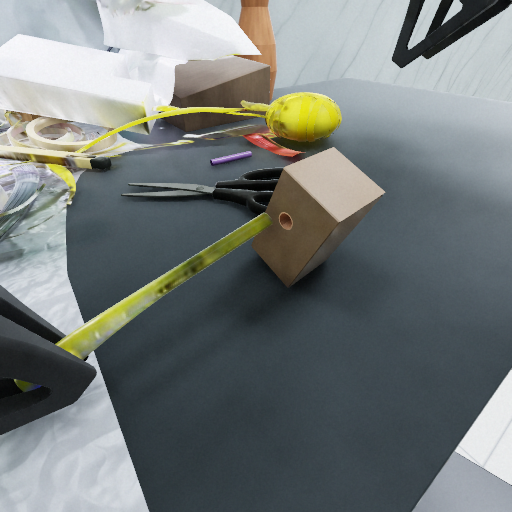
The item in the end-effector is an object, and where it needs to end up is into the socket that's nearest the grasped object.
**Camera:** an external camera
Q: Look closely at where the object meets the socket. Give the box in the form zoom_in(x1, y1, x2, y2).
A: zoom_in(200, 170, 300, 270)
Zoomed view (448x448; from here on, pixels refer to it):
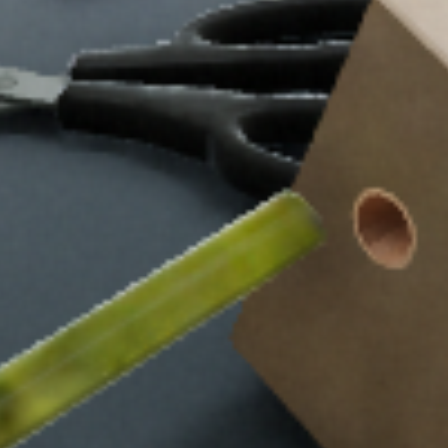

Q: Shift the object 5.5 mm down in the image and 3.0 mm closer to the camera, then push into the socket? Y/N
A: No. Swing the object's tail end 5° up in the image and 5° closer to the camera, pivoting on its leading end. Then make that move, and push it straight in.

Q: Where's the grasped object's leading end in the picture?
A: [308, 214]

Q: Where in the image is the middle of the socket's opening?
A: [383, 229]

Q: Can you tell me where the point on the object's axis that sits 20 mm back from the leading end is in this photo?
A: [175, 302]

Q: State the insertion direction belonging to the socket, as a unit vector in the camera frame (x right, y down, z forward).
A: [0.74, -0.44, 0.51]

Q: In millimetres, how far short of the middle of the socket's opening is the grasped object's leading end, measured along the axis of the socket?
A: 6.3 mm

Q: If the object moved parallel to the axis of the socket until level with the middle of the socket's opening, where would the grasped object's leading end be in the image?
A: [347, 194]
